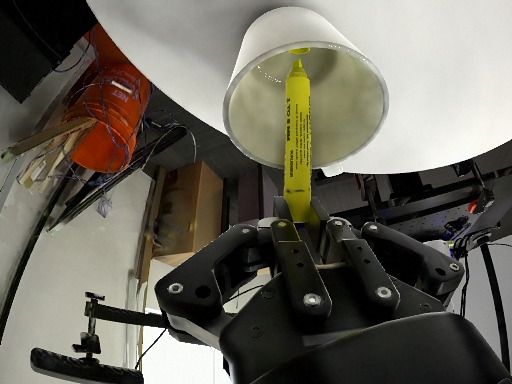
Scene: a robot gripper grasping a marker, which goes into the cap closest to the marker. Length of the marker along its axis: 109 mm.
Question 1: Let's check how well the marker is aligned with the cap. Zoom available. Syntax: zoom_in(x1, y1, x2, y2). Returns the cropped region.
zoom_in(260, 20, 360, 120)
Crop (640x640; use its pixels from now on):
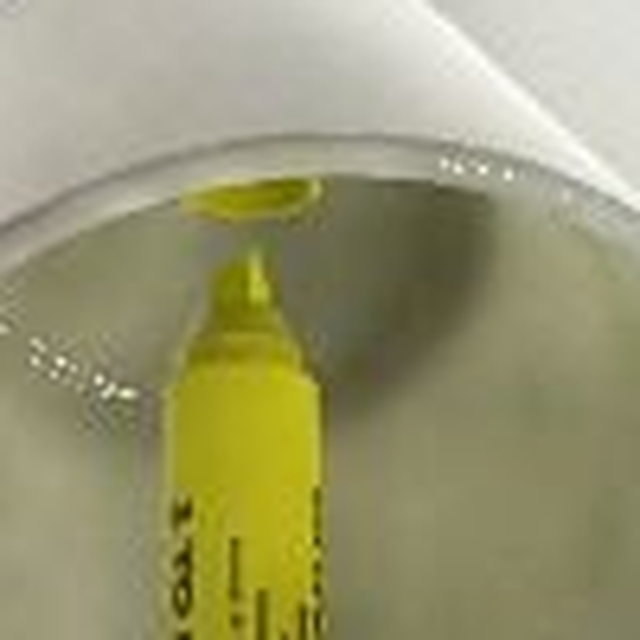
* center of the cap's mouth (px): x=241, y=189
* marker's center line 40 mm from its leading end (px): x=248, y=606
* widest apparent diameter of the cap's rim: 137 px
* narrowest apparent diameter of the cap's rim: 56 px
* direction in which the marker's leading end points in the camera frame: [0.01, -1.00, -0.08]
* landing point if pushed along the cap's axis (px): x=239, y=198
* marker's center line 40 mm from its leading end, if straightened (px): x=245, y=609
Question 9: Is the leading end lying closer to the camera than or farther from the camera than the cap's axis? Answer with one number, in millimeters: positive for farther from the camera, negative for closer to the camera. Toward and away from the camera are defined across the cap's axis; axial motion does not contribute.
2
